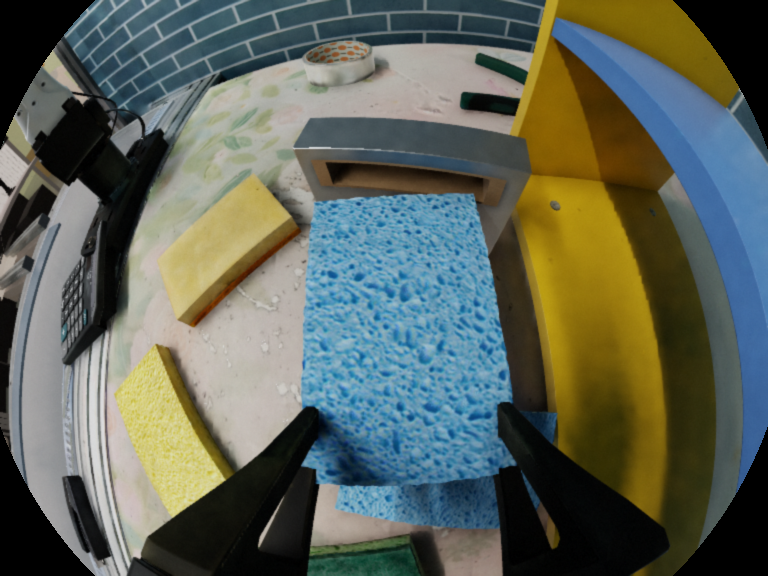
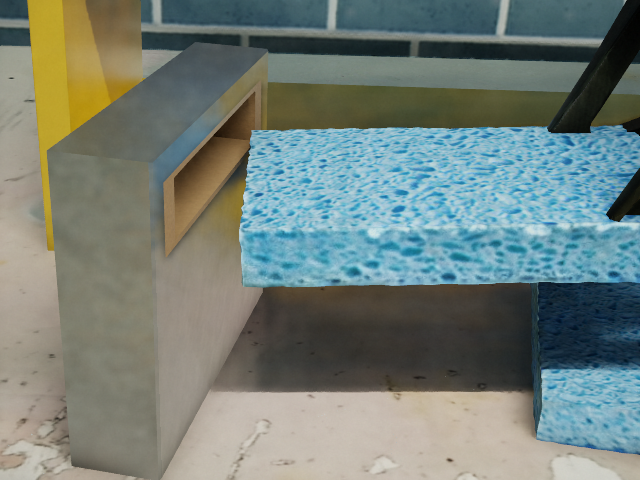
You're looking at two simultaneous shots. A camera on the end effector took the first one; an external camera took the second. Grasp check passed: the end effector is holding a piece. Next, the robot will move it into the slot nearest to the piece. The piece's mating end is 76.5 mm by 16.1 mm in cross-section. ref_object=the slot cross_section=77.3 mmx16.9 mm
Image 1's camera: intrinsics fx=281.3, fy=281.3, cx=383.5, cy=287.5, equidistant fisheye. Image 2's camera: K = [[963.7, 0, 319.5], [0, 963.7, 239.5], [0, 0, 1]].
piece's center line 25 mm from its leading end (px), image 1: x=397, y=248
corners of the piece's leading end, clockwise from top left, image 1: x=313, y=201, x=473, y=191, x=467, y=211, x=321, y=221
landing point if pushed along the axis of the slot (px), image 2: x=215, y=195
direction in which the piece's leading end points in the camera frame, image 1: [-0.04, -0.92, 0.39]
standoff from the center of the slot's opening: 8.6 mm
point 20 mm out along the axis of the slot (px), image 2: x=289, y=164
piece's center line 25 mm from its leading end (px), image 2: x=334, y=198
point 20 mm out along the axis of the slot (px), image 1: x=399, y=212
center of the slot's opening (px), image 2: x=220, y=156
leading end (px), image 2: x=244, y=199
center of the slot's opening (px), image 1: x=406, y=179
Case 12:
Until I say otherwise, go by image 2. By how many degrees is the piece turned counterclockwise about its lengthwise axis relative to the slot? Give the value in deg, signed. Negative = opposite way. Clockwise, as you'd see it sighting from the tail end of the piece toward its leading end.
0
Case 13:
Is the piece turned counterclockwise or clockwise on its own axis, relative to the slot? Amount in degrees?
0°
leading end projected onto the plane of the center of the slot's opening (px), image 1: x=397, y=191
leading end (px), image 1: x=394, y=204
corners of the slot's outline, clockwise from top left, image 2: x=255, y=89, x=254, y=141, x=175, y=240, x=173, y=176
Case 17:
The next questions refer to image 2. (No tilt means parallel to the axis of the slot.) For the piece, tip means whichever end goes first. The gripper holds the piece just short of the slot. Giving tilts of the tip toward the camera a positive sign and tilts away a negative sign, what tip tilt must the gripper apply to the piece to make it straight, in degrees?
-12°
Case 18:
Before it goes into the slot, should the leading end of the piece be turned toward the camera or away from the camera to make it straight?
away
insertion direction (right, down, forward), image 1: [0.19, -0.92, 0.33]
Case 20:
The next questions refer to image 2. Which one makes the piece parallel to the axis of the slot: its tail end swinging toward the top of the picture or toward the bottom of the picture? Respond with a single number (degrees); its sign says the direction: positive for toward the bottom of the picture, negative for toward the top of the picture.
7
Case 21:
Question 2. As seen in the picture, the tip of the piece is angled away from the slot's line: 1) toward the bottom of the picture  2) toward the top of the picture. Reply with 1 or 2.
1
